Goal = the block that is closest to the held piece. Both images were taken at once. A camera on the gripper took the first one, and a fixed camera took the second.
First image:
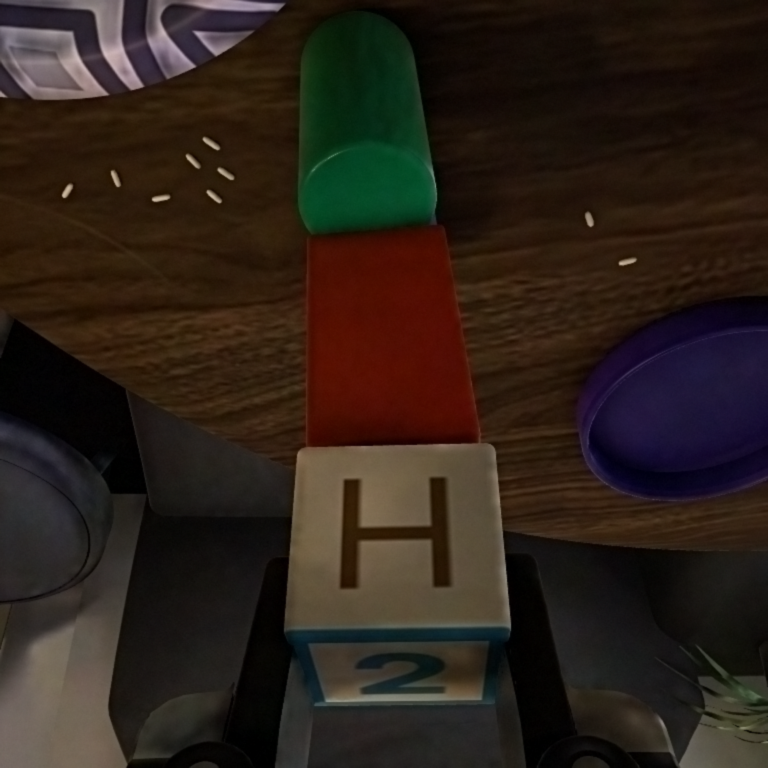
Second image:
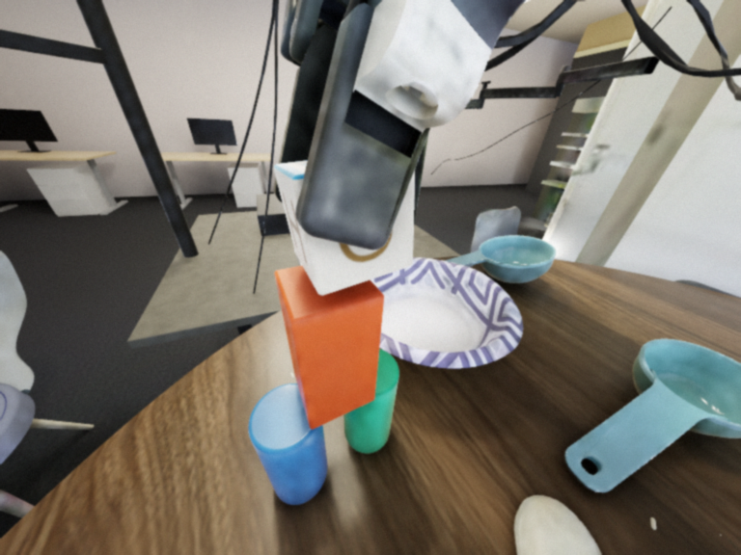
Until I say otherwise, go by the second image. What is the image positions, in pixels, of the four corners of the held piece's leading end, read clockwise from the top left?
(295, 255), (370, 236), (414, 266), (319, 298)

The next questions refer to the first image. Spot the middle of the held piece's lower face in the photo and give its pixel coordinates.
(398, 492)

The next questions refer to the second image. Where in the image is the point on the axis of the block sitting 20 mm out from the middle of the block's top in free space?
(322, 224)

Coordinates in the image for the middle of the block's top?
(326, 281)

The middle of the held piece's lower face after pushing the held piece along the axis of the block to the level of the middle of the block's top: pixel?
(350, 276)

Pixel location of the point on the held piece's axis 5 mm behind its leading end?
(348, 247)

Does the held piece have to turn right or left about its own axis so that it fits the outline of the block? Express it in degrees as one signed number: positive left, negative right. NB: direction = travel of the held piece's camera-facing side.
0

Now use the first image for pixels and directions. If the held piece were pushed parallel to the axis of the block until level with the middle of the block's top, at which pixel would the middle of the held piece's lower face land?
(396, 463)

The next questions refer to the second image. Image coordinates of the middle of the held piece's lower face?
(350, 260)

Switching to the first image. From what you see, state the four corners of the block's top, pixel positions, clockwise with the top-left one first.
(304, 447), (482, 433), (478, 533), (323, 545)

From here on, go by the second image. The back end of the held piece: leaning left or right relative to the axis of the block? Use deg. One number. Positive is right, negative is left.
-6

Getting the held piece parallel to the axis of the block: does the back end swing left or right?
Right

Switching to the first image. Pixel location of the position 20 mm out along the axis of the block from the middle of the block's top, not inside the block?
(405, 592)

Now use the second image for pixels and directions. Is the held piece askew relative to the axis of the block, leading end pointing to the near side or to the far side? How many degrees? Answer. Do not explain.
2° to the near side

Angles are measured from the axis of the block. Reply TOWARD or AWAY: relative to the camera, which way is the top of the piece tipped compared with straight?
AWAY

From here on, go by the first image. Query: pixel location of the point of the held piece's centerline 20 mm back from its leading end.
(399, 605)

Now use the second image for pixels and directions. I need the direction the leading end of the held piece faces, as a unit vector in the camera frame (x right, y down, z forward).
[0.07, 0.85, 0.53]

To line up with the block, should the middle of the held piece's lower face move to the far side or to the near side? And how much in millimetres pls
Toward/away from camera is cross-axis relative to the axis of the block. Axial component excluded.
2.8 mm to the near side

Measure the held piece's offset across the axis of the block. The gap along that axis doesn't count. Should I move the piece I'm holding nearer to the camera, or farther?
I should move it nearer.

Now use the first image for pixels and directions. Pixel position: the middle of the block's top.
(397, 493)

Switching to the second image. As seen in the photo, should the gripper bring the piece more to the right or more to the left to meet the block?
It should bring it more to the left.

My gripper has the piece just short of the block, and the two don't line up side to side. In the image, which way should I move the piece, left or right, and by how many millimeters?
Left, 8.3 mm

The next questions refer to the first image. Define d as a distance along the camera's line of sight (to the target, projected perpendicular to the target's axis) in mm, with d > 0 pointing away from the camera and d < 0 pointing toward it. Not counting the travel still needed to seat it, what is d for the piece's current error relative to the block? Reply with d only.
-8.8

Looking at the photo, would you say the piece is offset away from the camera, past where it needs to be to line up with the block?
No
